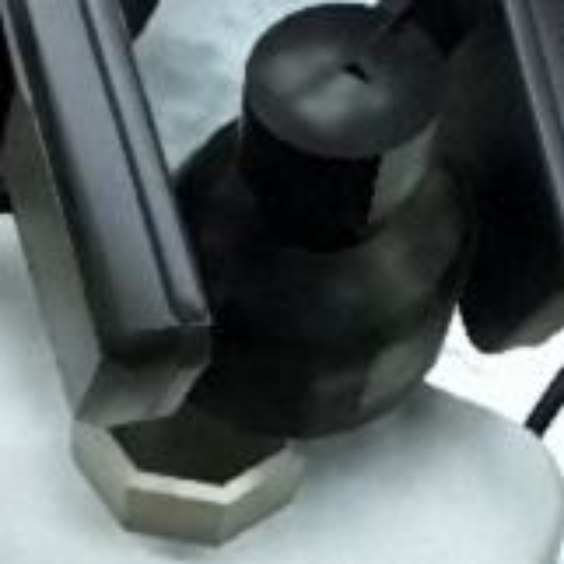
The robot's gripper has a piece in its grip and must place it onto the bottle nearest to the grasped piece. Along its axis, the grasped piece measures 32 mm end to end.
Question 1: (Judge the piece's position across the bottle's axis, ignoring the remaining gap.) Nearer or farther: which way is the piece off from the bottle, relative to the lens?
Farther
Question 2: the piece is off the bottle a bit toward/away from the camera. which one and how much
away, 8.1 mm
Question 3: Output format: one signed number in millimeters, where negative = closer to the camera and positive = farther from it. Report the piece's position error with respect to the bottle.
8.1
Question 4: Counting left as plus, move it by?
6.9 mm
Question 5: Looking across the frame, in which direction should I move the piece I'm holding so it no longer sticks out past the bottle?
To the left.
